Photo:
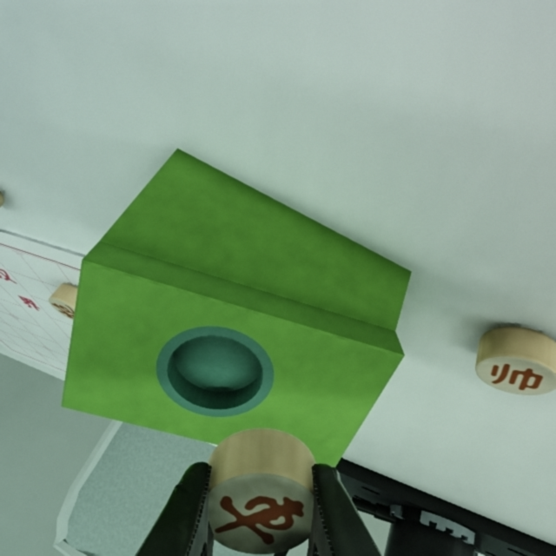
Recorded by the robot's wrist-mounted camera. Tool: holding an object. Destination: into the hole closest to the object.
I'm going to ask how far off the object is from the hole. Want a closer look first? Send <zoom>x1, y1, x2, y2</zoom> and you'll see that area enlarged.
<zoom>110, 240, 420, 550</zoom>
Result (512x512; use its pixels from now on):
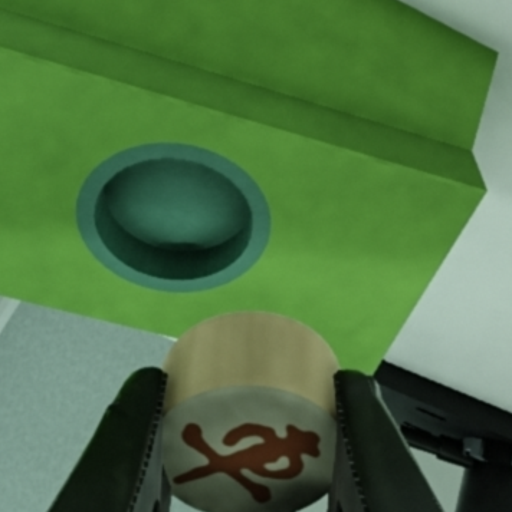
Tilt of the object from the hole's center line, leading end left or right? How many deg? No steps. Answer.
0 deg
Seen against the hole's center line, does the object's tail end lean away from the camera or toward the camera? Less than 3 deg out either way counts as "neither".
Toward
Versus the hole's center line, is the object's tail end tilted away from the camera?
No
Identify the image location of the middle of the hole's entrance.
(173, 222)
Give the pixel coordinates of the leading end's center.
(251, 375)
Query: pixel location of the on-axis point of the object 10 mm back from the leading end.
(249, 439)
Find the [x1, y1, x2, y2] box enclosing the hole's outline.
[94, 158, 252, 279]
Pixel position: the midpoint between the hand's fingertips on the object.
(250, 402)
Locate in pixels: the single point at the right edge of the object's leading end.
(339, 383)
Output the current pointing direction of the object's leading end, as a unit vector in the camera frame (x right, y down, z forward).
[0.00, -0.42, 0.91]
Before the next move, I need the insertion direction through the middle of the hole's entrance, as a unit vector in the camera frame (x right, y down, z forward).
[0.01, -0.48, 0.88]
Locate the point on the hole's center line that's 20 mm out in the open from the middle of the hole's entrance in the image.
(154, 313)
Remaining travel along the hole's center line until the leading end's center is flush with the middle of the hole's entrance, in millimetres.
29 mm
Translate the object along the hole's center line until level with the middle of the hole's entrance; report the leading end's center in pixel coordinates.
(258, 232)
